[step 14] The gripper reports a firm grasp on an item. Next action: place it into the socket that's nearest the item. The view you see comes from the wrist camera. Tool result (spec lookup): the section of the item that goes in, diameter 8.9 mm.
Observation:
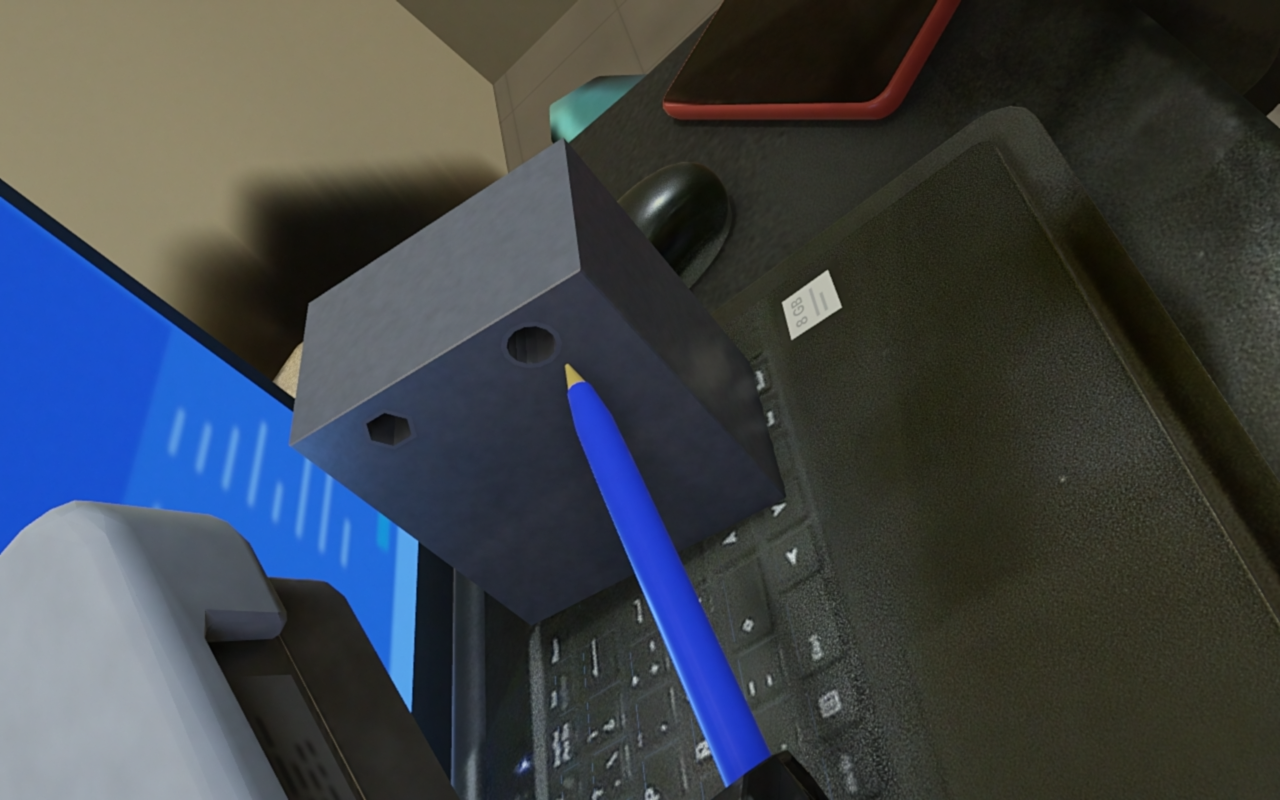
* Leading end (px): [567, 365]
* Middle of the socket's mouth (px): [531, 345]
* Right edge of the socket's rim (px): [556, 343]
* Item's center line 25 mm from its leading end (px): [597, 433]
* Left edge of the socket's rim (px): [506, 347]
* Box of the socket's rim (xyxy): [506, 326, 555, 363]
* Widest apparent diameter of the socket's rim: 49 px
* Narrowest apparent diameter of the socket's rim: 37 px
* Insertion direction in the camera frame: [-0.11, -0.68, 0.72]
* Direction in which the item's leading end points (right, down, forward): [-0.30, -0.61, 0.73]
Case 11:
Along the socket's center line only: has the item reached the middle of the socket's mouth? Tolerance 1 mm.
No
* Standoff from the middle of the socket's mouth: 10.3 mm
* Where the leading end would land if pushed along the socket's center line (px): [564, 337]
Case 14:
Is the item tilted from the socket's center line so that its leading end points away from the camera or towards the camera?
Away
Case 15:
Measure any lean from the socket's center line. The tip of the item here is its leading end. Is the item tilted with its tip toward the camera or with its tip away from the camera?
It's tilted 4° with its tip away from the camera.
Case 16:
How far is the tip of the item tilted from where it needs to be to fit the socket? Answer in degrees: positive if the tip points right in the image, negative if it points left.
-11°
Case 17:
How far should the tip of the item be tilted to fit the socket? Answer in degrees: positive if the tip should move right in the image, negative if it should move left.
+11°
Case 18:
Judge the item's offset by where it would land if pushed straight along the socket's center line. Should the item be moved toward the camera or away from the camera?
away from the camera
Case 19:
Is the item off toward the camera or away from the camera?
toward the camera
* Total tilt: 12°
